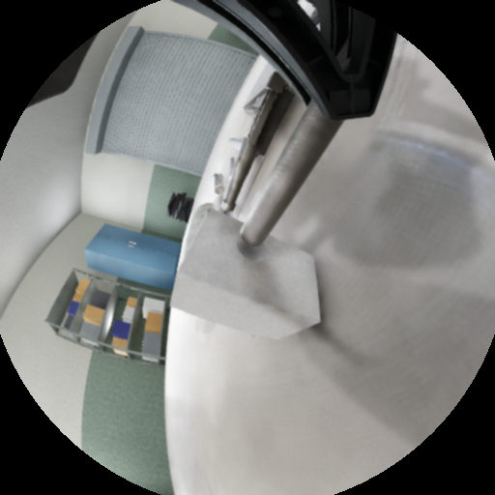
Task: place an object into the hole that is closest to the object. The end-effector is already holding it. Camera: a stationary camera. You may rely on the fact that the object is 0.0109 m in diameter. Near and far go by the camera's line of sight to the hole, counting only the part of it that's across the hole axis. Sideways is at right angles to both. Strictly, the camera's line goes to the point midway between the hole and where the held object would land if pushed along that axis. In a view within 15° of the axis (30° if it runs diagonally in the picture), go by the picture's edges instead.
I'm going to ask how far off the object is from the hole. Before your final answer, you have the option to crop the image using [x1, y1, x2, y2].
[180, 160, 310, 290]
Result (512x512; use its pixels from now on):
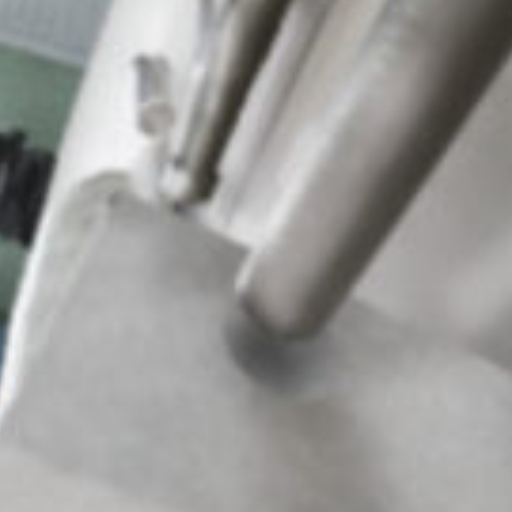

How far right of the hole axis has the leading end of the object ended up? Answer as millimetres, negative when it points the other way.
-3

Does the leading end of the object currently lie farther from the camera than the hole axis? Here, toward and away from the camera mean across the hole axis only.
no

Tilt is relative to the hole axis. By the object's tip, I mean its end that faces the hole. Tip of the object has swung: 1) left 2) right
2

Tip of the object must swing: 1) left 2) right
1

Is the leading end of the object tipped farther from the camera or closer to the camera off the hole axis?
farther

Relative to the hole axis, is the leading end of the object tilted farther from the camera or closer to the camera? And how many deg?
farther, 2°
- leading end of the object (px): (280, 306)
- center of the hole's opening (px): (284, 343)
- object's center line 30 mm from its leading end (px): (420, 74)
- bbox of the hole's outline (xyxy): [222, 292, 342, 400]
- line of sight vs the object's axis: 49°
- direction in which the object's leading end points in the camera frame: [-0.37, 0.61, 0.70]
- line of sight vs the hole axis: 48°
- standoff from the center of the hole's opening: 6 mm
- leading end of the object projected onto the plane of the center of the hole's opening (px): (258, 337)
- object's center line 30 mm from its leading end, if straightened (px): (439, 82)
